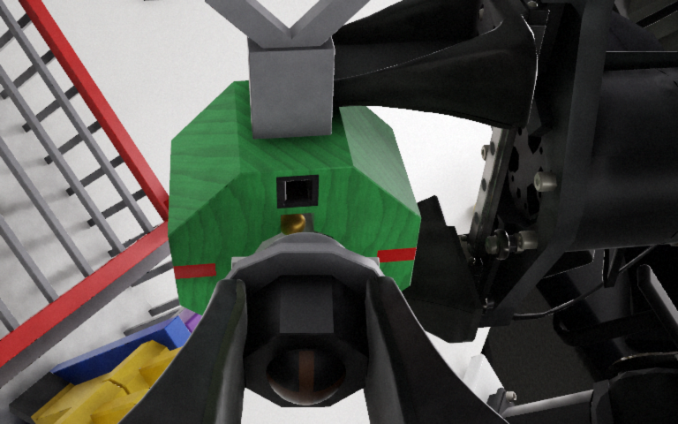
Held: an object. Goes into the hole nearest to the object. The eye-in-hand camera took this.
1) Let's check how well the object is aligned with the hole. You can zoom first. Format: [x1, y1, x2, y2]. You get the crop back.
[120, 24, 520, 424]
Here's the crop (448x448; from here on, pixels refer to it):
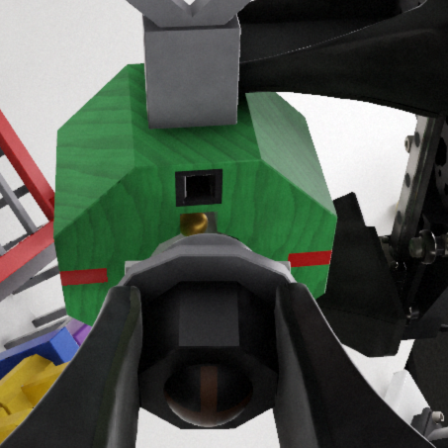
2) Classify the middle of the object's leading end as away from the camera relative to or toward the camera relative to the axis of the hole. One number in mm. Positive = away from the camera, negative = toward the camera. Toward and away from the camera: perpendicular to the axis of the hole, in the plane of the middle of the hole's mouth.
-15.6
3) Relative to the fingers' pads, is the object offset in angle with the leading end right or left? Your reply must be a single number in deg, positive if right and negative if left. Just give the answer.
0
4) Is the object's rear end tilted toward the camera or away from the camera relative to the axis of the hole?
toward
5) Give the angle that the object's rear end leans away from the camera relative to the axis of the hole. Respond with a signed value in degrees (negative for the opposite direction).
-2
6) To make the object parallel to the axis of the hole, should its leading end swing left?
yes
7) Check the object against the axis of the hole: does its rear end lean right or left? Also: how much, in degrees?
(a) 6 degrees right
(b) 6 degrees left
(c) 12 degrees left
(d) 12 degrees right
b
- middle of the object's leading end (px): [207, 268]
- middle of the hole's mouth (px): [199, 267]
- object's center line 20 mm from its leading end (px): [208, 340]
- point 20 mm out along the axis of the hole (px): [208, 332]
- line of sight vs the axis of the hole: 48 degrees
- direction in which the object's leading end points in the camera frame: [-0.04, -0.67, 0.74]
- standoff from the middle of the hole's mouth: 14.7 mm
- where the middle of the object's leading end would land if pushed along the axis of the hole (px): [200, 220]
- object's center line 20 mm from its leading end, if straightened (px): [219, 342]
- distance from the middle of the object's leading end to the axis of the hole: 15.7 mm
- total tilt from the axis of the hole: 6 degrees
